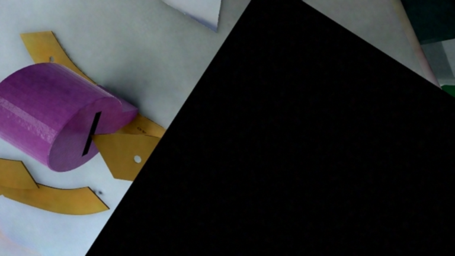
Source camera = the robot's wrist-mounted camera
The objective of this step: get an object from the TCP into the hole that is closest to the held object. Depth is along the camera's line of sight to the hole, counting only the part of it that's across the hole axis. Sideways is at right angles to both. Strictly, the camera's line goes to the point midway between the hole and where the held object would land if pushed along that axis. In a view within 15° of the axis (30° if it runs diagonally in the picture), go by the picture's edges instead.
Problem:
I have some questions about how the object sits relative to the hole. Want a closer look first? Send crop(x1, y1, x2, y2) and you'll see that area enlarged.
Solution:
crop(40, 80, 150, 190)
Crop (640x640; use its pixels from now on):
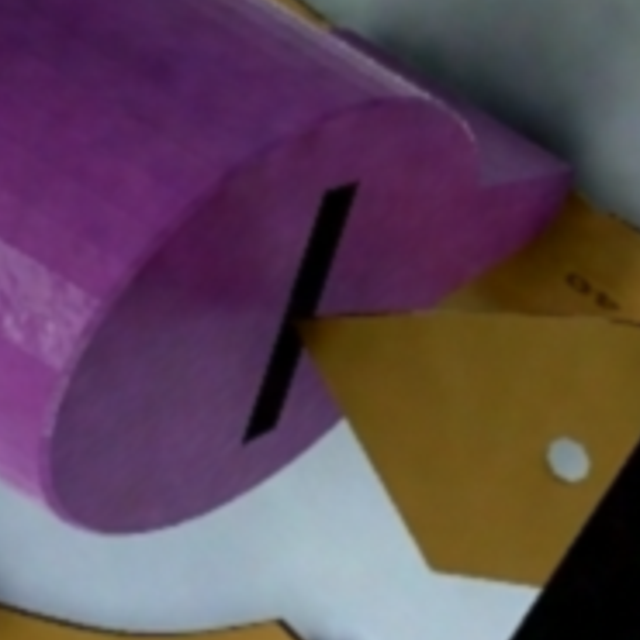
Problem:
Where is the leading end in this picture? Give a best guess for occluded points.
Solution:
(294, 317)
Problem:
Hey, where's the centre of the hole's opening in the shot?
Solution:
(298, 317)
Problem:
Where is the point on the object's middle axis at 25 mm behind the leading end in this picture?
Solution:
(508, 454)
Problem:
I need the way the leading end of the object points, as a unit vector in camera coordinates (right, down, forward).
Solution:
[-0.84, -0.54, -0.01]
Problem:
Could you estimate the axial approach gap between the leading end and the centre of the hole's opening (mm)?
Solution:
1.7 mm
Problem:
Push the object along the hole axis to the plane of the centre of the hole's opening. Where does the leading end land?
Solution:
(280, 309)
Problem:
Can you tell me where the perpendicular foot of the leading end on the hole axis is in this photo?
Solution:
(312, 325)
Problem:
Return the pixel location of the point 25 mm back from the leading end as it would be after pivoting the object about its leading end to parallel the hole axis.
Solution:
(509, 450)
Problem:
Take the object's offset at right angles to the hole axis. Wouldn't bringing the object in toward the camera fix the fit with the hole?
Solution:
No
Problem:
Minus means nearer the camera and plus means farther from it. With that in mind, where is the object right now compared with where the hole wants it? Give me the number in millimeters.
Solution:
-3.9 mm
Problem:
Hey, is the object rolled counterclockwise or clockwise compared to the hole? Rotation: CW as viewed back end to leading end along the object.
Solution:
clockwise
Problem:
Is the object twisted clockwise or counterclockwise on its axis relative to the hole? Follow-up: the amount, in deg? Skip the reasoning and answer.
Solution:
clockwise, 8 deg
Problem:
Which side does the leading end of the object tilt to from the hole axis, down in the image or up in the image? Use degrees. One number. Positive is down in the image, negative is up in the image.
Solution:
-1
